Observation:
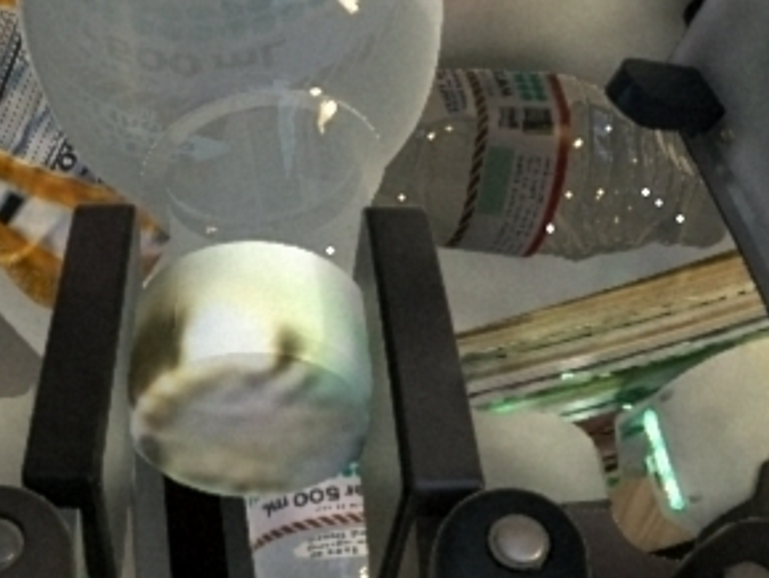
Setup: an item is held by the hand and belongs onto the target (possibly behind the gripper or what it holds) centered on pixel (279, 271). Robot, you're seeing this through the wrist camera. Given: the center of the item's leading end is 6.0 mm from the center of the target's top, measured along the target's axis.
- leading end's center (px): (251, 333)
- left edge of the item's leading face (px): (133, 341)
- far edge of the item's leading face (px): (261, 409)
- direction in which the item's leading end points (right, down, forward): [0.04, -0.56, 0.82]
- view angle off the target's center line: 56°
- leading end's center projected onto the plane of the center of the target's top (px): (245, 288)

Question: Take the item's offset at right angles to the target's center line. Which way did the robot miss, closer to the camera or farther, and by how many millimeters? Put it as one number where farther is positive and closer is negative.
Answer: +3 mm

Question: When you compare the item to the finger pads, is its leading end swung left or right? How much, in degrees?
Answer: 0°

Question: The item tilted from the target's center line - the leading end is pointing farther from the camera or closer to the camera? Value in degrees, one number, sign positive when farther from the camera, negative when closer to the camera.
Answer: 14

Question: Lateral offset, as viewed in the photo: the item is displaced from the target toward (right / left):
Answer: Left

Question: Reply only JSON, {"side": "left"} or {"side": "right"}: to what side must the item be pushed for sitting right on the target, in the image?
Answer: {"side": "right"}

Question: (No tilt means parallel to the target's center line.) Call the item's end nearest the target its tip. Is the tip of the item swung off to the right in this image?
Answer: Yes.
